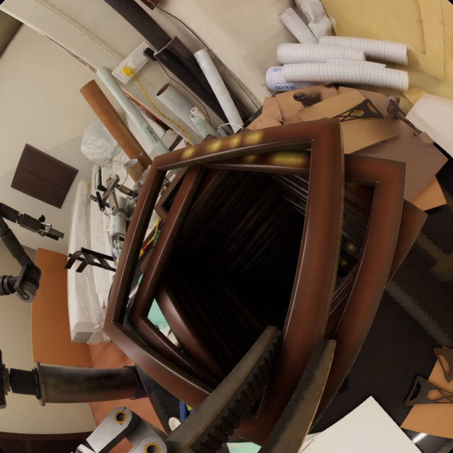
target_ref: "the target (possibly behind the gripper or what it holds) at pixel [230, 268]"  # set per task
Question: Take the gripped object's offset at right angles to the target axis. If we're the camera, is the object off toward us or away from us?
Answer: away from us
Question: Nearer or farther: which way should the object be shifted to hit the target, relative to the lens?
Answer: Nearer
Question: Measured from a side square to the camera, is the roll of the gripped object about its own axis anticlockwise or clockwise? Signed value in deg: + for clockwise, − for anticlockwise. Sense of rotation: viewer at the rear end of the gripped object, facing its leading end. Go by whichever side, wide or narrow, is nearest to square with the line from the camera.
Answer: -6
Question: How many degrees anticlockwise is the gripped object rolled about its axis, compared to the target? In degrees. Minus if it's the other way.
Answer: 11
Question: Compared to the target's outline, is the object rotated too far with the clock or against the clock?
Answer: against
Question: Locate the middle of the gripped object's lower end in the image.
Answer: (200, 259)
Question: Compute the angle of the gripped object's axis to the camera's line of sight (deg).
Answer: 43°
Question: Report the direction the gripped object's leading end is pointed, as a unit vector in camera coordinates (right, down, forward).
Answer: [0.55, 0.33, 0.76]
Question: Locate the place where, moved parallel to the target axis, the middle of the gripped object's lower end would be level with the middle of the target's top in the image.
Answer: (204, 260)
